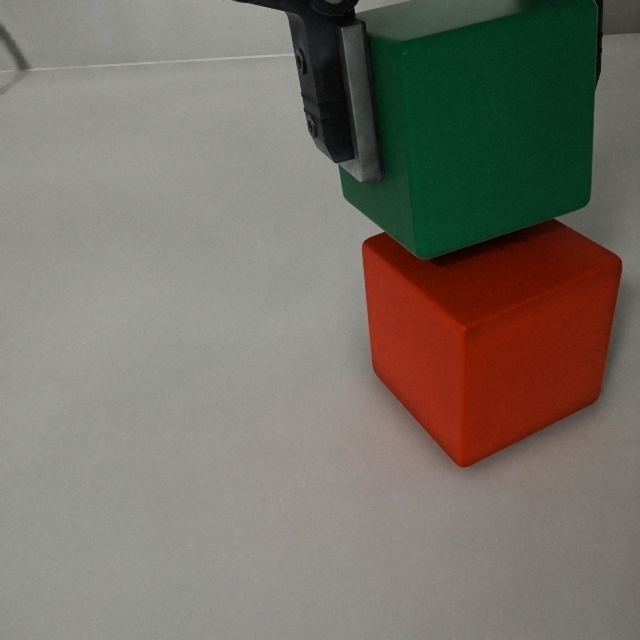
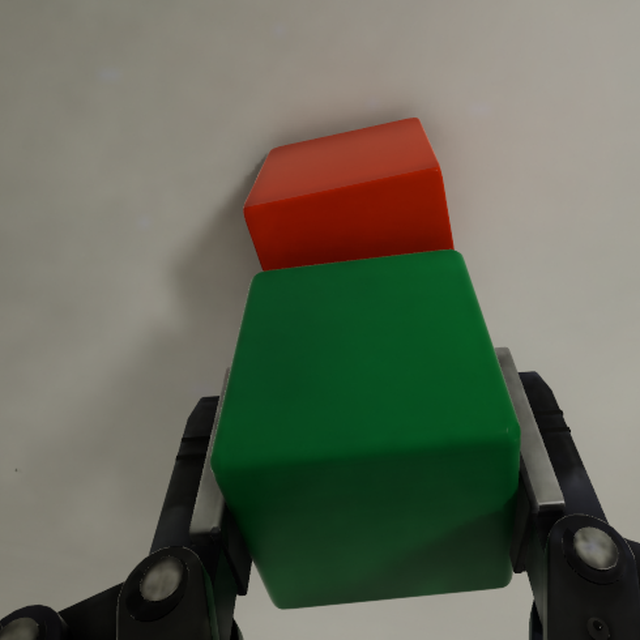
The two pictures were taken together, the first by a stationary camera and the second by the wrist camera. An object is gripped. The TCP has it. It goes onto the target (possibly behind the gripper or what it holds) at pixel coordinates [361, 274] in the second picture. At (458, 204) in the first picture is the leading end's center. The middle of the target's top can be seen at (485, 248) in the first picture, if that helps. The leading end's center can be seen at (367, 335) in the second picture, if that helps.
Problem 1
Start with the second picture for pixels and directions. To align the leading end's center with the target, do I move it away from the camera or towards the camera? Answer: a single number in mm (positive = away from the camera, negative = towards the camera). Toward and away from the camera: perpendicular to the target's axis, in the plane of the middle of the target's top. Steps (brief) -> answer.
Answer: The second picture: leading end at (367, 335), target at (361, 274)
The first picture: leading end at (458, 204), target at (485, 248)
Let g be the gap along the axis, d the offset away from the second picture's camera, and s the offset to the right in the second picture
s ≈ 1.1 mm
In the second picture it looks 15.7 mm out along the axis: 0.52 g + 0.86 d - 0.01 s = 15.7
In the first picture it looks 12.1 mm out along the axis: 0.84 g + 0.48 d - 0.24 s = 12.1
Solving: g = 6.5 mm, d = 14.3 mm
=> -14.3

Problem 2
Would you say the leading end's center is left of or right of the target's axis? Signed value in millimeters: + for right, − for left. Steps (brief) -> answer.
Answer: Leading end at (367, 335), target at (361, 274)
Gap along the axis ≈ 6.4 mm
Pushed straight on, it lands at (367, 320)
Its miss has a component of 4.2 px right
Scale that way ≈ 3.82 px/mm
Offset = 4.2 / 3.82 = 1.1 mm
=> 1.1

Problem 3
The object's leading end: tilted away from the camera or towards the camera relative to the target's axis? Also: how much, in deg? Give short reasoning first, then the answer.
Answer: If it were straight, the object would be seen about 38° from end-on
It's seen about 44° from end-on
Its tail end leans 44 - 38 = 6° away from the camera, so its leading end points towards the camera
=> 6° towards

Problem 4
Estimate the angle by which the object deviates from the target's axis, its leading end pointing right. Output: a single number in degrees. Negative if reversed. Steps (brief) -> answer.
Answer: Leading end at (367, 335)
50 mm back along its center line: (378, 536)
If it were straight, that would be at (374, 517)
The difference has a component of 3.5 px right
At about 5.74 px/mm, that's 3.5 / 5.74 = 0.6 mm
Its tail end leans asin(0.6 / 50) = 1° that way, so its leading end points left
=> -1

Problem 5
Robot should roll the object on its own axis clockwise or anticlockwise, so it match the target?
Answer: anticlockwise

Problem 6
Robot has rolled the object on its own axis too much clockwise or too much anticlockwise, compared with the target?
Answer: clockwise
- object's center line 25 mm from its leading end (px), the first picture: (452, 113)
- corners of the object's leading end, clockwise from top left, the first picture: (342, 200), (486, 157), (594, 208), (420, 264)
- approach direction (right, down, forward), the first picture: [0.12, 0.79, 0.61]
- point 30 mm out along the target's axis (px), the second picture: (363, 350)
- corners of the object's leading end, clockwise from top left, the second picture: (250, 268), (460, 244), (464, 391), (292, 410)
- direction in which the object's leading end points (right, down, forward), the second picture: [-0.04, -0.53, 0.85]
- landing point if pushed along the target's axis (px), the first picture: (458, 224)
